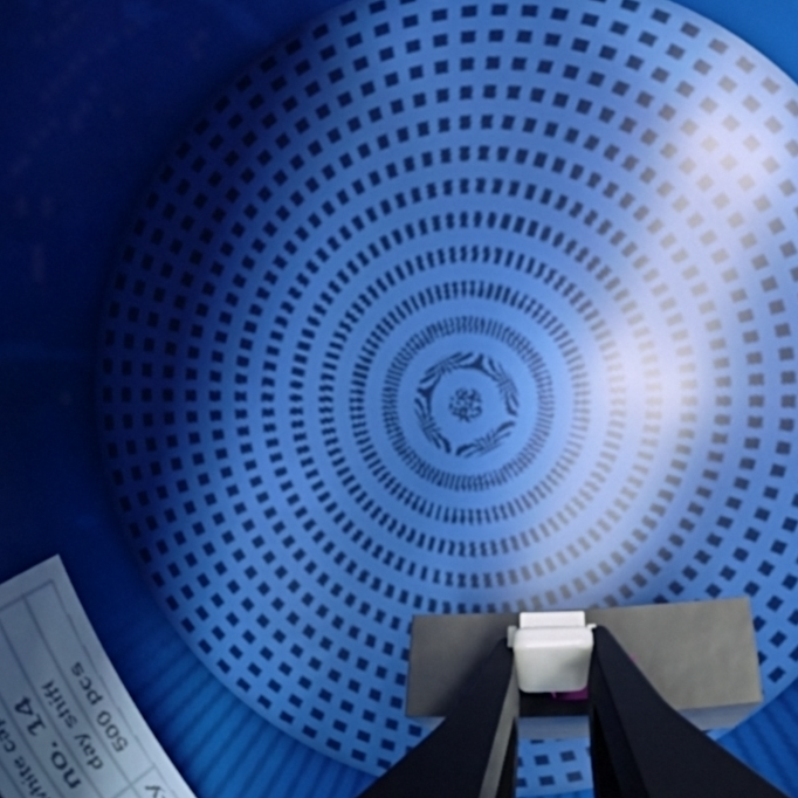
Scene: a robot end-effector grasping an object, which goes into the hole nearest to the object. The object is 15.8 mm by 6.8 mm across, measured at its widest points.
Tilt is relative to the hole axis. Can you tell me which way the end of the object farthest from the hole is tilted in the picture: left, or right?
Right

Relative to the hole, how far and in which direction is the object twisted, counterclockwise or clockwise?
It's twisted 2° counterclockwise.

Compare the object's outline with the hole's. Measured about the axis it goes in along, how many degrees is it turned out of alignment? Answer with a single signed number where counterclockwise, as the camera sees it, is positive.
+2 degrees

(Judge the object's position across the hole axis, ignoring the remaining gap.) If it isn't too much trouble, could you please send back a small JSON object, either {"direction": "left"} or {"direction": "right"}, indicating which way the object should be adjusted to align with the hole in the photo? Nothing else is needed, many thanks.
{"direction": "right"}

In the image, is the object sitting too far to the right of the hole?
No

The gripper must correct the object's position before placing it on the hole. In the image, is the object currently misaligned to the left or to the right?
To the left

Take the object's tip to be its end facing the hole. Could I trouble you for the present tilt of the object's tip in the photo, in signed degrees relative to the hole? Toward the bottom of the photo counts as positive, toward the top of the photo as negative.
+8°
